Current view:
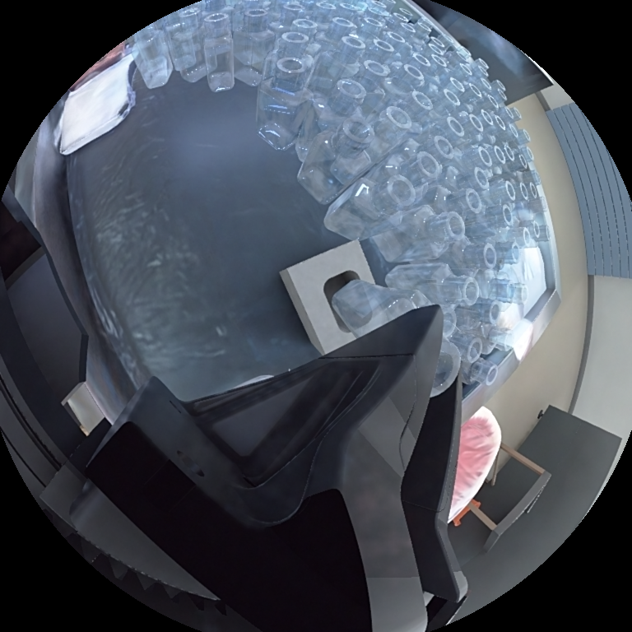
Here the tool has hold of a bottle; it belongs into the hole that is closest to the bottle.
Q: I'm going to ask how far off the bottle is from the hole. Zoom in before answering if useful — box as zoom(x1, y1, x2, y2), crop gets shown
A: zoom(210, 130, 510, 430)
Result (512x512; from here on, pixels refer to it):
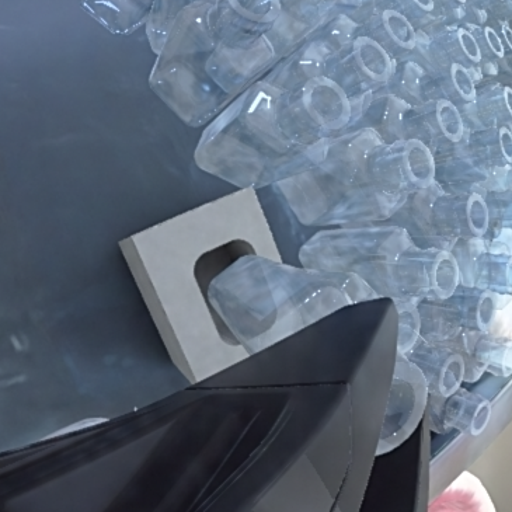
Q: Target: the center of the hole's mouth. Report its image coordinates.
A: (237, 292)
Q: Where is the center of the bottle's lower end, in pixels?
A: (253, 305)
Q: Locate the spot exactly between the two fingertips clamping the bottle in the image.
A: (383, 348)
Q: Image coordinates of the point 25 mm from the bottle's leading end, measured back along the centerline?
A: (278, 324)
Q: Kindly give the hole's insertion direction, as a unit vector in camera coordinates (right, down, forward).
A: [-0.24, -0.15, 0.96]
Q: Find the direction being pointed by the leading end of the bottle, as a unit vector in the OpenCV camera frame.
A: [-0.11, -0.24, 0.96]
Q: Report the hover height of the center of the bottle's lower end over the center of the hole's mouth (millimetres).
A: 5
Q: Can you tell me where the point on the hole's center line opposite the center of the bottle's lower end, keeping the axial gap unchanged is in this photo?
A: (243, 294)
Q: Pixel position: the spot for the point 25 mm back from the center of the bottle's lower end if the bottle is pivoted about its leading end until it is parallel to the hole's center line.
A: (289, 316)
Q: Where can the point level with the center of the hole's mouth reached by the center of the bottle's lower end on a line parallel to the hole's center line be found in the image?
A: (248, 304)
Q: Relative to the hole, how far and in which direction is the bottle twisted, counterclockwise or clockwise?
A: It's twisted 15° counterclockwise.
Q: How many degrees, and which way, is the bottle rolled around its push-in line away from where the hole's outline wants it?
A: 15° counterclockwise.
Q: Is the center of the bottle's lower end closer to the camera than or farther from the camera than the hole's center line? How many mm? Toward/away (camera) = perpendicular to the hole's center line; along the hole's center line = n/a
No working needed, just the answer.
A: 5 mm farther
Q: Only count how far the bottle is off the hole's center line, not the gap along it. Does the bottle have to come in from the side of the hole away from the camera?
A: Yes
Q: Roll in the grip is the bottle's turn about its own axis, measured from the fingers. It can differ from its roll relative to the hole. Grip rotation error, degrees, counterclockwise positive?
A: +4°
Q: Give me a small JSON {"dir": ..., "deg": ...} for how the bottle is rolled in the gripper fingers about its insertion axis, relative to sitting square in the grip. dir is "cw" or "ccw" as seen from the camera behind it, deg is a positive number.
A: {"dir": "ccw", "deg": 4}
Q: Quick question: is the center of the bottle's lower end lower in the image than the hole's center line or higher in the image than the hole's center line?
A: lower
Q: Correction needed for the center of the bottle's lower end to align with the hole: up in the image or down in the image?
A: up
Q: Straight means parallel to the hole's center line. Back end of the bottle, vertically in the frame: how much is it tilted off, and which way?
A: 7°, down
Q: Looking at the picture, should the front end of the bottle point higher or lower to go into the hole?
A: lower
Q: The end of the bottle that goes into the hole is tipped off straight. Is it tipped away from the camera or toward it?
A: away
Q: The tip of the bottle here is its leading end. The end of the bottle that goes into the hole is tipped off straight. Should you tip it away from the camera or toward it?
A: toward
